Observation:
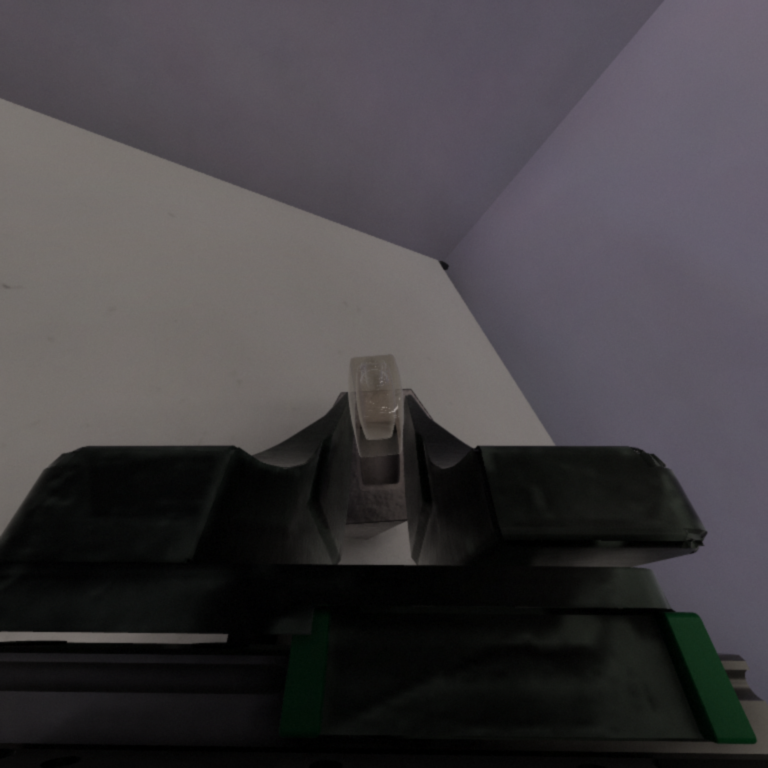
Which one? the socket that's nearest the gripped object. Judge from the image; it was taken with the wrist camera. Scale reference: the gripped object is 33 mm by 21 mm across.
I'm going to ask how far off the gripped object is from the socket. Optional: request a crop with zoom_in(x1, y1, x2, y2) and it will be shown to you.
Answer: zoom_in(280, 360, 480, 560)
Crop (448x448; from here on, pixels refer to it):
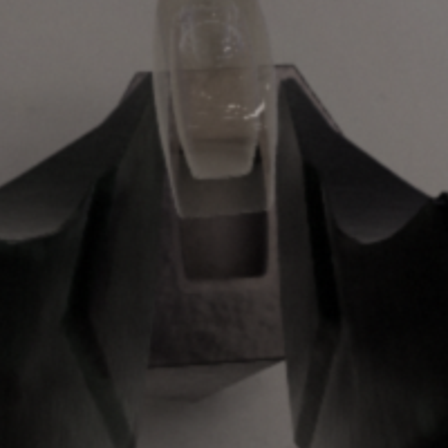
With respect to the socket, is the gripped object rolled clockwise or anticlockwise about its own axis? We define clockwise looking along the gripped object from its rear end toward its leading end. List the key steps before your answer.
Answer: Across its leading end, its midline runs from (169, 147) to (267, 137)
Matched to the socket, that would run from (169, 145) to (268, 139)
So it's rolled about 2° anticlockwise
Answer: Anticlockwise
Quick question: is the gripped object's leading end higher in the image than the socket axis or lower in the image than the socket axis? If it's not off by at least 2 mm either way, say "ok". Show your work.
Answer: Leading end at (218, 142), socket at (222, 206)
Gap along the axis ≈ 29.0 mm
Pushed straight in, it lands at (219, 163)
Its miss has a component of 42.8 px toward the top of the picture
Scale that way ≈ 4.07 px/mm
Offset = 42.8 / 4.07 = 10.5 mm
Answer: Higher
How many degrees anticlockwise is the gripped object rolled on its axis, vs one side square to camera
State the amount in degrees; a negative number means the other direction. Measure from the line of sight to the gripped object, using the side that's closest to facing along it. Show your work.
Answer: Across its leading end, its midline runs from (169, 147) to (267, 137)
Square to the camera, that would run from (169, 146) to (268, 138)
So it's rolled about 1° anticlockwise
Answer: 1
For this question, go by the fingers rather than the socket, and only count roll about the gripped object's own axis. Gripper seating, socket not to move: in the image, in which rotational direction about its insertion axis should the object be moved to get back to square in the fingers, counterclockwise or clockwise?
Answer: Clockwise
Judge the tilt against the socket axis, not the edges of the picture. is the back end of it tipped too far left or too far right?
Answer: left
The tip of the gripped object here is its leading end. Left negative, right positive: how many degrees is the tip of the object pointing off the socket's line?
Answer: 2°
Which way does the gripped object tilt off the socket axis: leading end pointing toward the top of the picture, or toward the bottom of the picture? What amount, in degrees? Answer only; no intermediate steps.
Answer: 15 degrees down
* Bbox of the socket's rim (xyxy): [175, 135, 272, 282]
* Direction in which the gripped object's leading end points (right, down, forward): [0.02, 0.54, 0.84]
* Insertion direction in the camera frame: [-0.01, 0.30, 0.95]
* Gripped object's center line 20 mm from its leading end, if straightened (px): (218, 122)
